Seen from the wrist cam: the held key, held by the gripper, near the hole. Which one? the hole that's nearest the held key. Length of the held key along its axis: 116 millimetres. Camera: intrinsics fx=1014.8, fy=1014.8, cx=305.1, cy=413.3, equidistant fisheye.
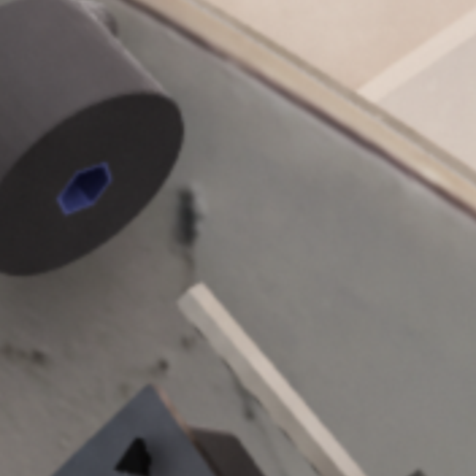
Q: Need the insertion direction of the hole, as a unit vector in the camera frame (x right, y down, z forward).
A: [-0.63, -0.75, 0.22]
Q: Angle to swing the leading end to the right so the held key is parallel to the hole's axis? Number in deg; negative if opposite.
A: 0.7
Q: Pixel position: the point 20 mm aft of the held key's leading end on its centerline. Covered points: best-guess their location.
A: [256, 373]
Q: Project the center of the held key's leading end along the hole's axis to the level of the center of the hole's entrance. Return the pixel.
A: [100, 188]
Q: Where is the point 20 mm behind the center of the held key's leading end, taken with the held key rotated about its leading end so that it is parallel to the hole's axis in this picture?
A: [253, 371]
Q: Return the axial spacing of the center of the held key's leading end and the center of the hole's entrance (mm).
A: 30 mm
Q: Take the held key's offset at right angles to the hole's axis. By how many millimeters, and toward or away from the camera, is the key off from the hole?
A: 4 mm away from the camera.
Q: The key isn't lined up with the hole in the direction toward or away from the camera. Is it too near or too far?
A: Too far
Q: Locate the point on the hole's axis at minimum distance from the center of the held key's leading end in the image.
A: [174, 296]
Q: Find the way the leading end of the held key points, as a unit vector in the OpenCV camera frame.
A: [-0.65, -0.76, 0.06]
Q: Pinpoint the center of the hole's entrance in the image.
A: [85, 188]
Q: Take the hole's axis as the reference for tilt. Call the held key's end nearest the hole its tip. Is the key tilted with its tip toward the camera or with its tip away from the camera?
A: It's tilted 9.0° with its tip toward the camera.
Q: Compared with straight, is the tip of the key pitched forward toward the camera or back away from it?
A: The tip is pitched forward toward the camera.
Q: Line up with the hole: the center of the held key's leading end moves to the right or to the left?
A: left
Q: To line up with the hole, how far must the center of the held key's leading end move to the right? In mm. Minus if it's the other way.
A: -2
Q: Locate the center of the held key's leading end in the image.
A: [189, 294]
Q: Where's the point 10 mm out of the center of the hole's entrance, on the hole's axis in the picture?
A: [113, 222]
